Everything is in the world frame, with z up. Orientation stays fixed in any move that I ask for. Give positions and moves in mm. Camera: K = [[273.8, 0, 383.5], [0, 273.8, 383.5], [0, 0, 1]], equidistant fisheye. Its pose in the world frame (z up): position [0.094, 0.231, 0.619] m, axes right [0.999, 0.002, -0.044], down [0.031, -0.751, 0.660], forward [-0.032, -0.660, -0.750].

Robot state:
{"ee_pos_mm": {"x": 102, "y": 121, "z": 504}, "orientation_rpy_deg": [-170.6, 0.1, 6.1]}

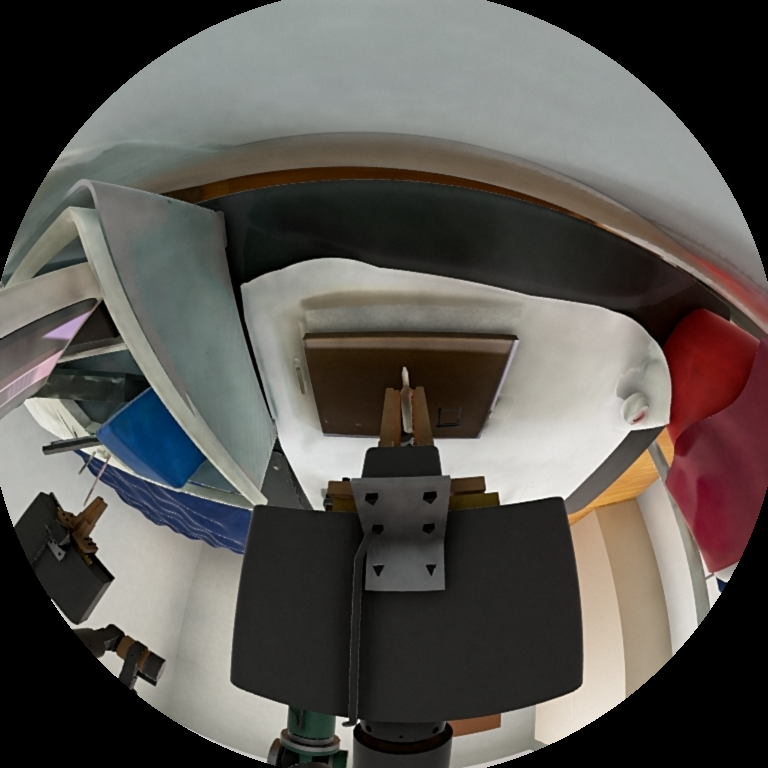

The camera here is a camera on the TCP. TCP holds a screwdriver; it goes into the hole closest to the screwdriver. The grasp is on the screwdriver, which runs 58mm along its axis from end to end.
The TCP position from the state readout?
{"x": 102, "y": 121, "z": 504}
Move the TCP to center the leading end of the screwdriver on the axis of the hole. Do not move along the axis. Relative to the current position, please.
{"x": -6, "y": -1, "z": -6}
